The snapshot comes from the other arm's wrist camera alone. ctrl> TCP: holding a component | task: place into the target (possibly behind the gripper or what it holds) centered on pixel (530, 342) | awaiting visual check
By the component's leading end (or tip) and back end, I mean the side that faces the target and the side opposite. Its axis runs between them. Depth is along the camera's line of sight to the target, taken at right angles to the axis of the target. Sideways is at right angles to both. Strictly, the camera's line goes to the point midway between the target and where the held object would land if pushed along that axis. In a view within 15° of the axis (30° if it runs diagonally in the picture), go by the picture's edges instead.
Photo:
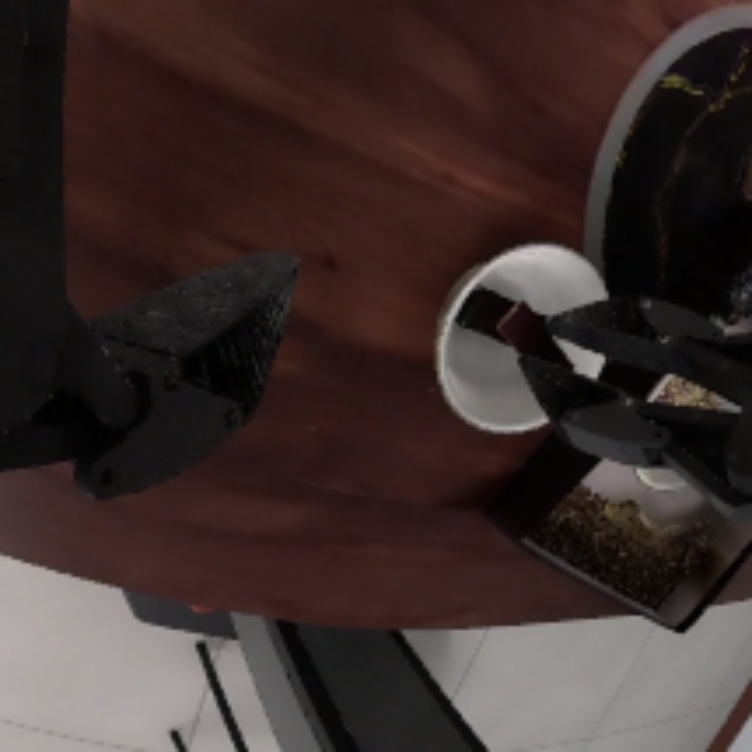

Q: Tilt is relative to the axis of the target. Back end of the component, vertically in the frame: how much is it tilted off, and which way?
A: 16°, up

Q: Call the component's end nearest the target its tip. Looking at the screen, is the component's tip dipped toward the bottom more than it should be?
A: Yes
